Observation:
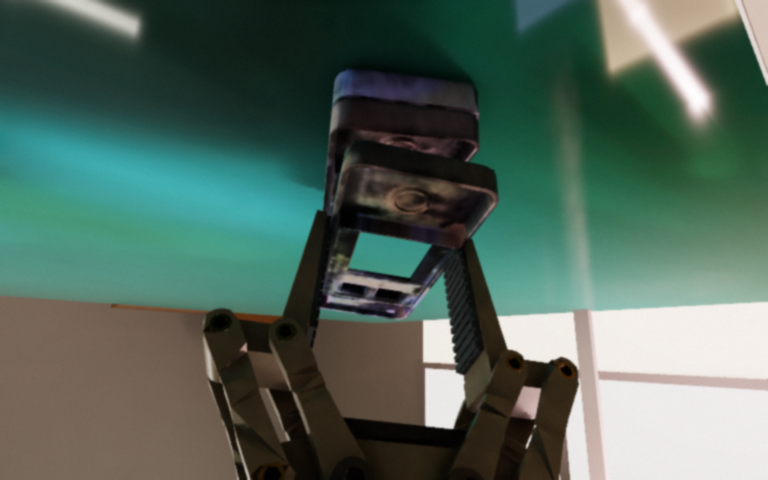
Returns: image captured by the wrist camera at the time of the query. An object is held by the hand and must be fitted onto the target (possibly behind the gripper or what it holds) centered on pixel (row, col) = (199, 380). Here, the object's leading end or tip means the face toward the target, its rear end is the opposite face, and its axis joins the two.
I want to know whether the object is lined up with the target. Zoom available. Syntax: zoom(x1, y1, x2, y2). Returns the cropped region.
zoom(230, 10, 570, 350)
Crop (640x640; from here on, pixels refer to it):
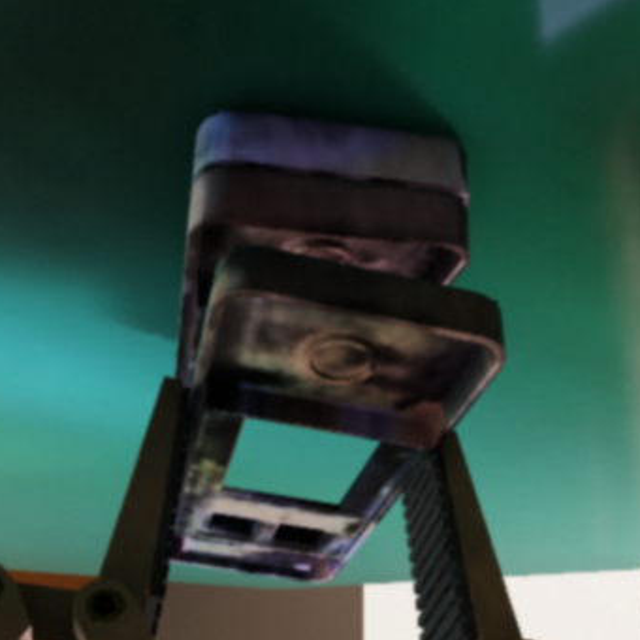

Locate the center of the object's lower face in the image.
(292, 439)

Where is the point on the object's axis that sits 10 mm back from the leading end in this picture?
(290, 474)

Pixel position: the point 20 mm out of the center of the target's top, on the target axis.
(282, 428)

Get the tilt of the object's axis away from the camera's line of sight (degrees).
59°

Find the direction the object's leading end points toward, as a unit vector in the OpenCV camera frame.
[0.06, -0.85, 0.53]

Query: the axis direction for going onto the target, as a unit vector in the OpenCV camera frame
[0.02, -0.97, 0.26]

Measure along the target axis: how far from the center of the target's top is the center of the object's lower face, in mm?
24 mm

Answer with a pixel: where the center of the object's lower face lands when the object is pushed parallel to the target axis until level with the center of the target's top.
(294, 350)

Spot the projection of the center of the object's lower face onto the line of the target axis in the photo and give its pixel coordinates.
(281, 443)

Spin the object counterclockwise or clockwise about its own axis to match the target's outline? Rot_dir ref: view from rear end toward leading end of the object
counterclockwise

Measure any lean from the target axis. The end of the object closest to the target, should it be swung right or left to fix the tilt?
It should be swung left.

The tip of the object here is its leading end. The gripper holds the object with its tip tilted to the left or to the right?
The tip is tilted to the right.

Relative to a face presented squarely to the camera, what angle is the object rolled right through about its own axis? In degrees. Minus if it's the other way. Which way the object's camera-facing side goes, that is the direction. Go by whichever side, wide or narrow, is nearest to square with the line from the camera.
11

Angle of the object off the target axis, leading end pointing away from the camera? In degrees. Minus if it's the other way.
17
